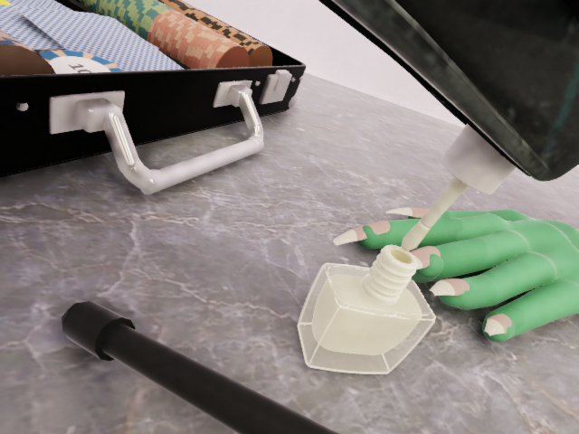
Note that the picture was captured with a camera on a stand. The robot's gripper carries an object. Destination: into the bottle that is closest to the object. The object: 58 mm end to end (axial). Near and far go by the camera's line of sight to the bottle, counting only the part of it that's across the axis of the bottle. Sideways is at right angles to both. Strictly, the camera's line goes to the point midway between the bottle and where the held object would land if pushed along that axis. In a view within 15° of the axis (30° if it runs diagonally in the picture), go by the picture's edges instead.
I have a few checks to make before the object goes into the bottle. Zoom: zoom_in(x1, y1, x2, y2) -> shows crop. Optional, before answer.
zoom_in(370, 130, 520, 280)
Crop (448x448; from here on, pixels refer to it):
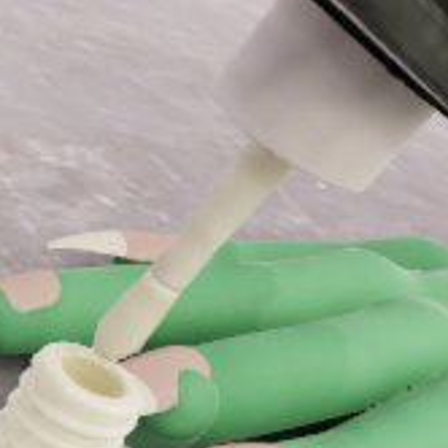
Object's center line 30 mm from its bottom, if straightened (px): (280, 97)
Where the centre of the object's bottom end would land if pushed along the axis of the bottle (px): (91, 371)
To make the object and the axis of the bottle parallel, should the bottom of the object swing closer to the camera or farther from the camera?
Farther
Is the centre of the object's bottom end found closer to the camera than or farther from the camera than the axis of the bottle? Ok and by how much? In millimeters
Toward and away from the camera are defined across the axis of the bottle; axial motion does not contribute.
0 mm
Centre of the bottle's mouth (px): (93, 375)
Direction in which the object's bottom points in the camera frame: [-0.43, 0.74, 0.51]
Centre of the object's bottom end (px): (103, 354)
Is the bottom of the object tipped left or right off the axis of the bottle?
Left
